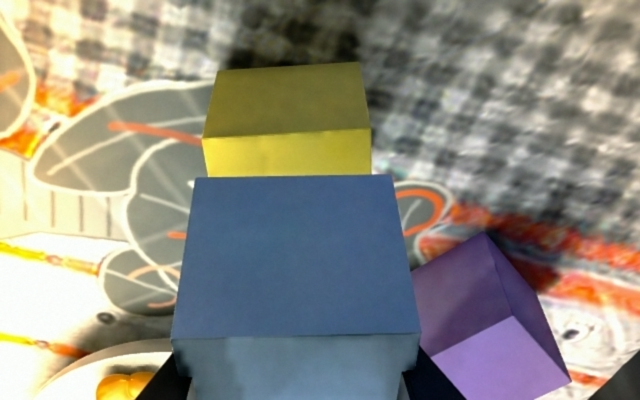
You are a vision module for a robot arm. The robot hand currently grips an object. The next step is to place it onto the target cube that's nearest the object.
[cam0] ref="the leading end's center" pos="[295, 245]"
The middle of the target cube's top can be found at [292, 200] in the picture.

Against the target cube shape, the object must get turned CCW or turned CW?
CCW

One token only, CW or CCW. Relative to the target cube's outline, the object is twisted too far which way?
CW

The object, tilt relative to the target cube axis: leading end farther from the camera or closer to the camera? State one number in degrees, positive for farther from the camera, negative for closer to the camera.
-6

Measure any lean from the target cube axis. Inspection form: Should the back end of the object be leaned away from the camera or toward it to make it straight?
The back end should be leaned 6° toward the camera.

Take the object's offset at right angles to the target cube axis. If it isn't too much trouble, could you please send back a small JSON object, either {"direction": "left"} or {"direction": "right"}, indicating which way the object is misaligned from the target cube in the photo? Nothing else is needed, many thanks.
{"direction": "right"}

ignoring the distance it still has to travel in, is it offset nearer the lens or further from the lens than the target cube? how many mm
nearer the lens, 9.3 mm

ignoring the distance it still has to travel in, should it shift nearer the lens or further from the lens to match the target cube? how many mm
further from the lens, 9.3 mm
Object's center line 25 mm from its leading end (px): [296, 304]
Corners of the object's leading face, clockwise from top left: [194, 176], [392, 173], [378, 301], [213, 305]
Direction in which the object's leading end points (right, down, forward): [-0.04, -0.67, 0.74]
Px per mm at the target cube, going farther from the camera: 2.1
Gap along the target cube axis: 37.7 mm
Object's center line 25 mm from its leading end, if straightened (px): [294, 298]
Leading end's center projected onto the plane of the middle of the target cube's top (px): [295, 180]
